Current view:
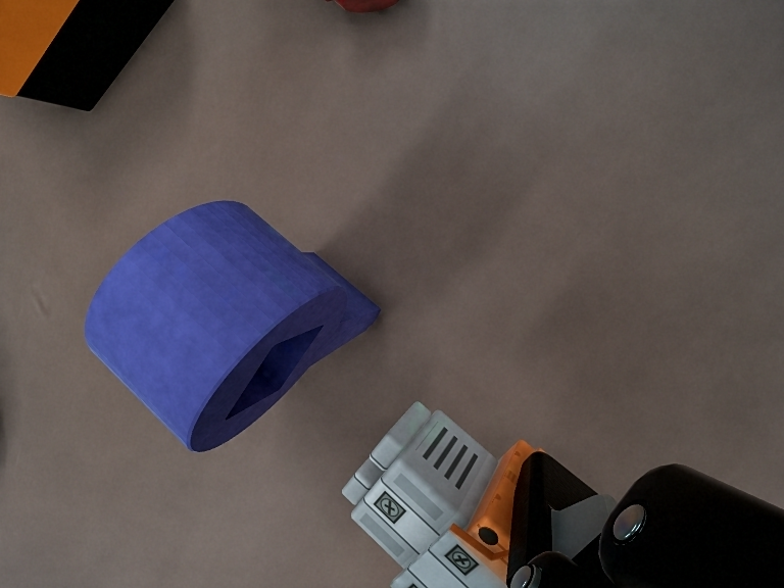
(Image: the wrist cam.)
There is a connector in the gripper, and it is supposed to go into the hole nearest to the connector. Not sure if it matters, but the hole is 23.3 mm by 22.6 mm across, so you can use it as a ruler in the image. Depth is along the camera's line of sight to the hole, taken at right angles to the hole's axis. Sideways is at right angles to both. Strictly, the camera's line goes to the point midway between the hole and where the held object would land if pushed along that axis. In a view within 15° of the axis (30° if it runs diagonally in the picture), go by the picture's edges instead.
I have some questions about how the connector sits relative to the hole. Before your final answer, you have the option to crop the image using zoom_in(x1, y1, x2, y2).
zoom_in(80, 138, 530, 588)
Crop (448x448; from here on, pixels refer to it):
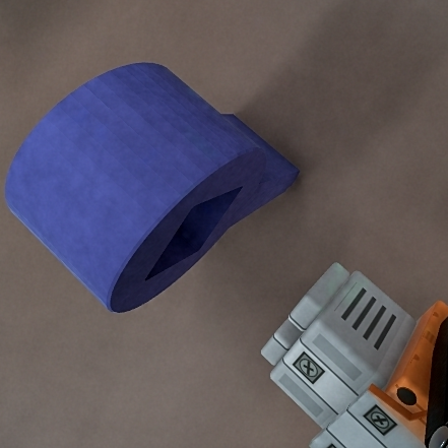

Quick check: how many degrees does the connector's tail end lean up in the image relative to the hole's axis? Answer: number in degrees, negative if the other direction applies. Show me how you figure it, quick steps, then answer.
Leading end at [297, 306]
30 mm back along its center line: [402, 402]
If it were straight, that would be at [402, 401]
The difference has a component of 0.5 px down in the image
At about 4.82 px/mm, that's 0.5 / 4.82 = 0.1 mm
Its tail end leans asin(0.1 / 30) = 0° that way
Answer: 0

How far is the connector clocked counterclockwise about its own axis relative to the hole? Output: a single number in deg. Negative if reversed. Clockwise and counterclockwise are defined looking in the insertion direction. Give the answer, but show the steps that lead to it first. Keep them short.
Across its leading end, its midline runs from [276, 333] to [321, 276]
Matched to the hole, that would run from [271, 338] to [325, 271]
So it's rolled about 12° counterclockwise
Answer: 12

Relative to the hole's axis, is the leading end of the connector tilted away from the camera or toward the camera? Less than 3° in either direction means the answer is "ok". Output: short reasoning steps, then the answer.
If it were straight, the connector would be seen about 89° from end-on
It's seen about 88° from end-on
Its tail end leans 89 - 88 = 1° toward the camera, so its leading end points away from the camera
Answer: ok

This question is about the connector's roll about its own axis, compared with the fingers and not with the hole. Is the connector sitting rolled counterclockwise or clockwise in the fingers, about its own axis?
counterclockwise
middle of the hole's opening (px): [196, 231]
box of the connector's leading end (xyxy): [258, 259, 336, 353]
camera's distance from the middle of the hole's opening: 12.3 cm
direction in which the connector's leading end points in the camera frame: [-0.75, -0.63, 0.20]
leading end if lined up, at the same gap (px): [289, 316]
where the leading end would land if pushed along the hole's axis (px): [204, 220]
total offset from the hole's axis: 3.1 mm
